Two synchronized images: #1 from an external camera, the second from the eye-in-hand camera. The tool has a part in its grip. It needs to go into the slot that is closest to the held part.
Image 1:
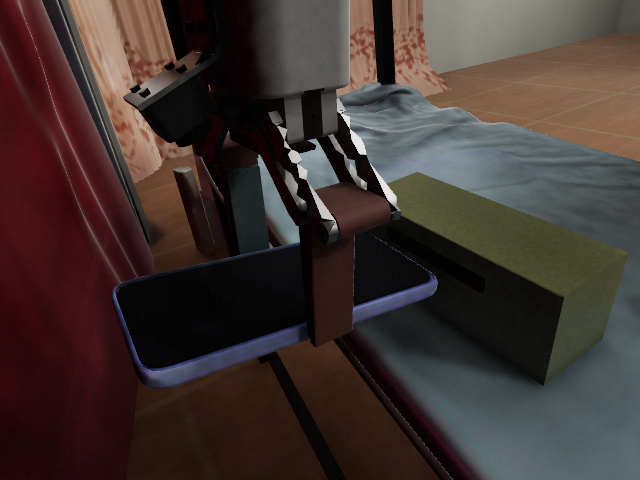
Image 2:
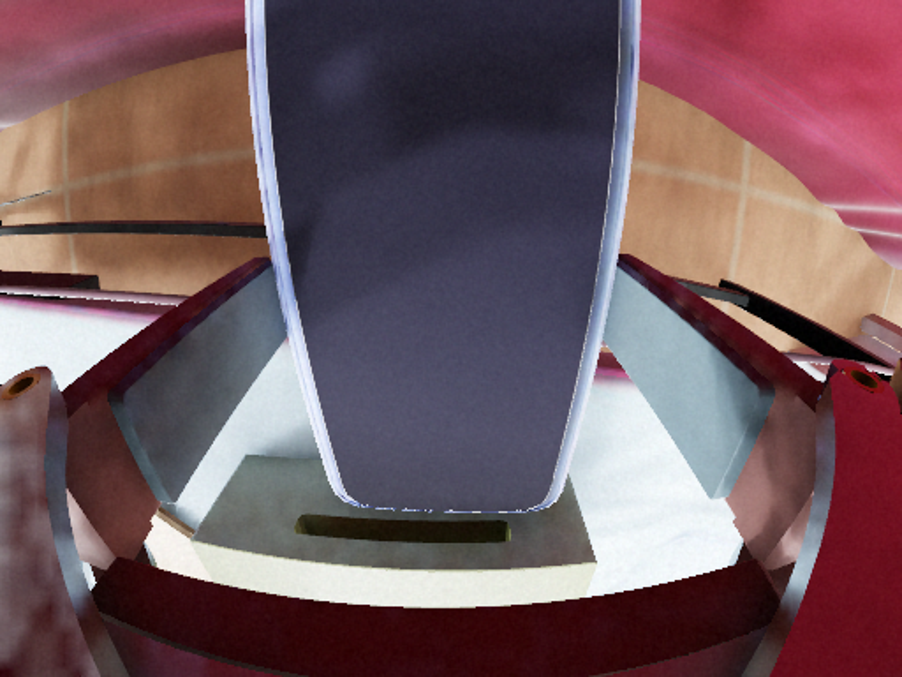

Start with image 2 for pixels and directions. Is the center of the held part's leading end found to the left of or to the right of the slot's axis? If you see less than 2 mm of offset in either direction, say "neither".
right
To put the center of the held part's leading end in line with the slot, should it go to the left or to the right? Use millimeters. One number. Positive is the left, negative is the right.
17.2
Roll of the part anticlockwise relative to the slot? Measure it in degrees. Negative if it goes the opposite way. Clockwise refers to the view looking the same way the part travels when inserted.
-1.1
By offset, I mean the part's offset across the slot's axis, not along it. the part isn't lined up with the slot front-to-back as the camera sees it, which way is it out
back, away from the camera
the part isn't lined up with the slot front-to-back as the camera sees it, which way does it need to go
forward, toward the camera
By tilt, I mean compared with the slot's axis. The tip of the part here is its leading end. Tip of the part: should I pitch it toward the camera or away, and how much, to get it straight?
Toward, 10.6°
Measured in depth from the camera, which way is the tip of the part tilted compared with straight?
Away from the camera
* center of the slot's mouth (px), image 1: (430, 256)
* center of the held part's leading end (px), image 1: (399, 256)
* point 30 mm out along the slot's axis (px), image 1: (392, 275)
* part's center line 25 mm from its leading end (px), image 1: (367, 265)
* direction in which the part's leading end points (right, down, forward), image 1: [0.85, -0.19, 0.50]
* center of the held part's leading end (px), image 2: (446, 504)
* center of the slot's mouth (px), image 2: (399, 530)
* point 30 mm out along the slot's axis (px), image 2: (391, 468)
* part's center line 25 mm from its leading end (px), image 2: (445, 458)
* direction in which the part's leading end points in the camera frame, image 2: [0.00, 0.85, 0.53]
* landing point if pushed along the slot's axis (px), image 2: (446, 523)
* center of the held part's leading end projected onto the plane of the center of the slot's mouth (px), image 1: (411, 251)
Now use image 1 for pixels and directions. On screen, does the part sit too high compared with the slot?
Yes
